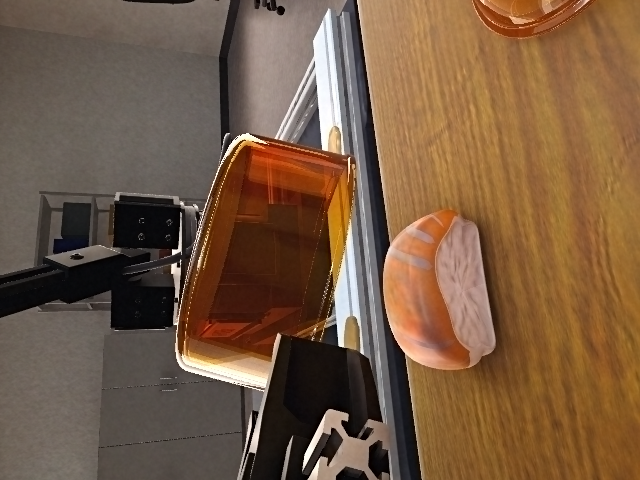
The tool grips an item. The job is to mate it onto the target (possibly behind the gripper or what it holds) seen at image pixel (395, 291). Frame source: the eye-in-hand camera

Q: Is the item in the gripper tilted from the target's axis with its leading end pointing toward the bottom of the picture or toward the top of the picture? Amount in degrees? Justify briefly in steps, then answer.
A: Leading end at (320, 275)
30 mm back along its center line: (236, 254)
If it were straight, that would be at (234, 275)
The difference has a component of 22.0 px toward the top of the picture
At about 2.99 px/mm, that's 22.0 / 2.99 = 7.4 mm
Its back end leans asin(7.4 / 30) = 14° that way, so its leading end points toward the bottom of the picture
Answer: down, 14°
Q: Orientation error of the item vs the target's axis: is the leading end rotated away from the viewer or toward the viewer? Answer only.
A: toward
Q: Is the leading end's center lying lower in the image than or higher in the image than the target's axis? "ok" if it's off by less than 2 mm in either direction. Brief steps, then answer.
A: Leading end at (320, 275), target at (395, 291)
Gap along the axis ≈ 29.0 mm
Pushed straight on, it lands at (394, 274)
Its miss has a component of 16.7 px toward the top of the picture
Scale that way ≈ 2.73 px/mm
Offset = 16.7 / 2.73 = 6.1 mm
Answer: higher
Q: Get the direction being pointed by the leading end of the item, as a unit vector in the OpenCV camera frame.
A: [0.97, 0.25, 0.09]
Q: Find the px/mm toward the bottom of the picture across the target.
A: 2.7
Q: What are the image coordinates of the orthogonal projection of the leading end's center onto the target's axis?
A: (320, 292)
